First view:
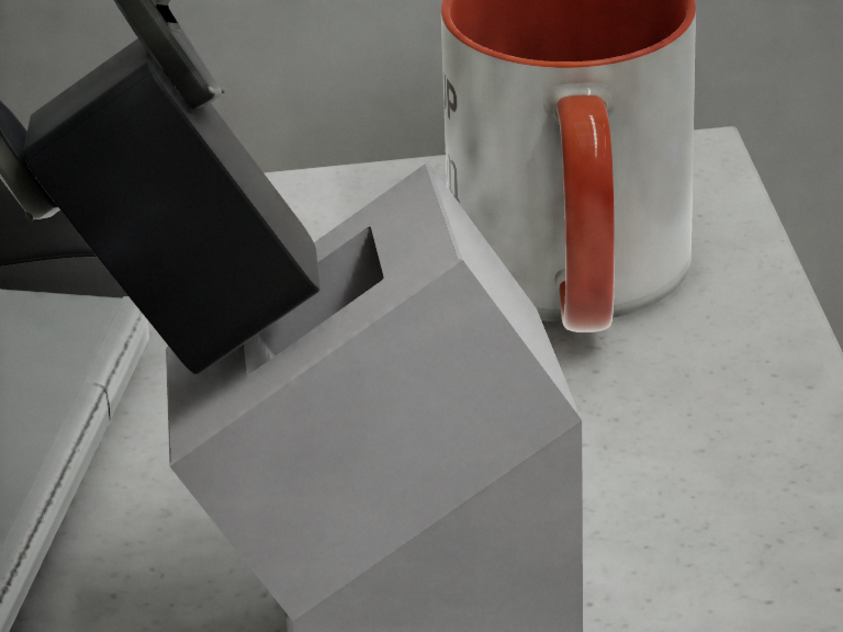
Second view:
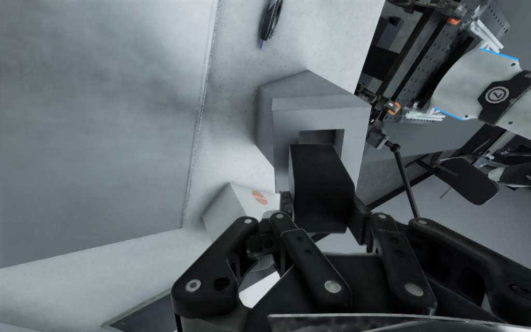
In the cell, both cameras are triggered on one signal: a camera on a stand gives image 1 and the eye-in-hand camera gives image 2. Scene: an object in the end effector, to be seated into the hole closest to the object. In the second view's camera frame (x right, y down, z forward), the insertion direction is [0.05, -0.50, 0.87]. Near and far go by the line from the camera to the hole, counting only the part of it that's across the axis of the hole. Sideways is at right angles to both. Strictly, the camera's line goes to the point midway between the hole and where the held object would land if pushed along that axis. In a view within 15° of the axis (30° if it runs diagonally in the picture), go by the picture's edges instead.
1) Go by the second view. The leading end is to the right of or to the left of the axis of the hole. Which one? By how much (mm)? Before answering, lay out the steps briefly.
Leading end at x=308, y=162, hole at x=319, y=153
Gap along the axis ≈ 7.0 mm
Pushed straight in, it lands at x=307, y=159
Its miss has a component of 13.5 px left
Scale that way ≈ 0.98 px/mm
Offset = 13.5 / 0.98 = 13.8 mm
So: left, 13.8 mm

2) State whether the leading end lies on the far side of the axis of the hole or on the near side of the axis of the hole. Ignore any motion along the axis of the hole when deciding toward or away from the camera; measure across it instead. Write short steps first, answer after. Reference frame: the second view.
The second view: leading end at x=308, y=162, hole at x=319, y=153
The first view: leading end at x=258, y=312, hole at x=310, y=298
Let g be the gap along the axis, d the offset away from the second view's camera, and s the offset to the right in the second view
s ≈ -13.7 mm
In the second view it looks 4.7 mm out along the axis: 0.48 g + 0.88 d + 0.06 s = 4.7
In the first view it looks 5.4 mm out along the axis: 0.96 g - 0.26 d + 0.05 s = 5.4
Solving: g = 7.0 mm, d = 2.5 mm
So: far side

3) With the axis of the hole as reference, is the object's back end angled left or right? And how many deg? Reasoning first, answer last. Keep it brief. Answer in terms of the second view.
Leading end at x=308, y=162
50 mm back along its center line: x=316, y=192
If it were straight, that would be at x=316, y=192
The difference has a component of 0.1 px left
At about 1.25 px/mm, that's 0.1 / 1.25 = 0.1 mm
Its back end leans asin(0.1 / 50) = 0° that way
So: 0 degrees
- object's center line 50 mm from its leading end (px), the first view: x=145, y=165
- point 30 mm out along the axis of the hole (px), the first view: x=243, y=211
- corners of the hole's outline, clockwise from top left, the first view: x=240, y=317, x=370, y=225, x=384, y=278, x=247, y=375
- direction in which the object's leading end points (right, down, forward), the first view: [0.58, 0.76, 0.29]
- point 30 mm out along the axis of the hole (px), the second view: x=325, y=168
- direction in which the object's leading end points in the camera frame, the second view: [0.05, -0.50, 0.86]
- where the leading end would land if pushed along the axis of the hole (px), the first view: x=274, y=332
